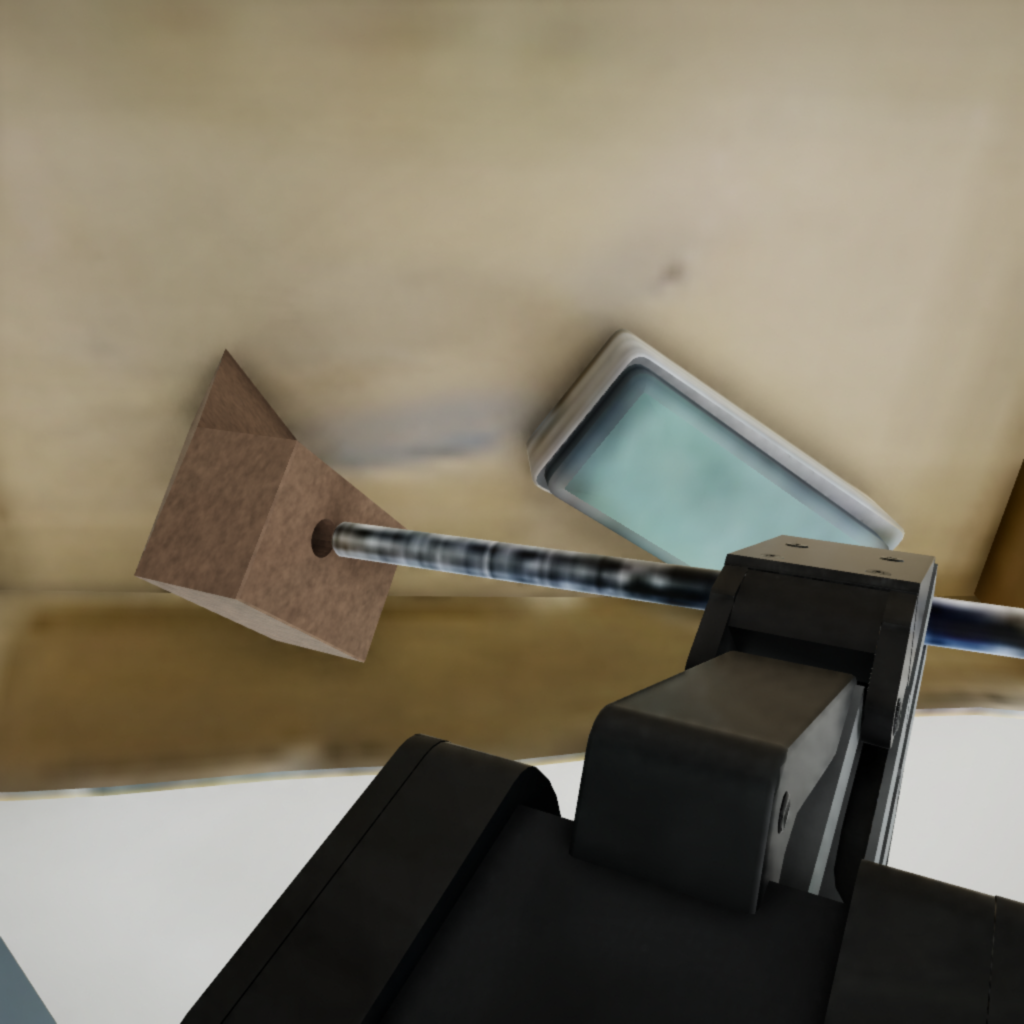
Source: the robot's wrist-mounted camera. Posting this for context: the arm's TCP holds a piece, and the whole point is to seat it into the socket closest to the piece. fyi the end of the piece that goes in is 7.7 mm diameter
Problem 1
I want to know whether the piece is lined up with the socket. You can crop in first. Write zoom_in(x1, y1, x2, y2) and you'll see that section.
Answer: zoom_in(300, 470, 470, 640)
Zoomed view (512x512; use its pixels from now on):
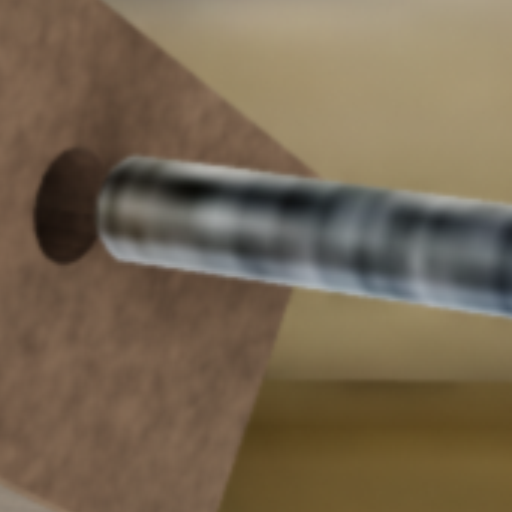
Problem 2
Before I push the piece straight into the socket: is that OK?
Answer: No. Swing the piece's back end 2° down in the image, pivoting on its leading end. Move the piece 1 mm down in the image and 1 mm towards the camera. Then slide it straight in.
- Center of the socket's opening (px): (71, 205)
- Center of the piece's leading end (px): (119, 206)
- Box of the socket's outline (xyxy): [34, 146, 107, 264]
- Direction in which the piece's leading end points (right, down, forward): [-0.91, -0.10, 0.40]
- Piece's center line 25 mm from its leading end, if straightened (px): (410, 260)
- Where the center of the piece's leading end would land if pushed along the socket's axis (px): (85, 199)
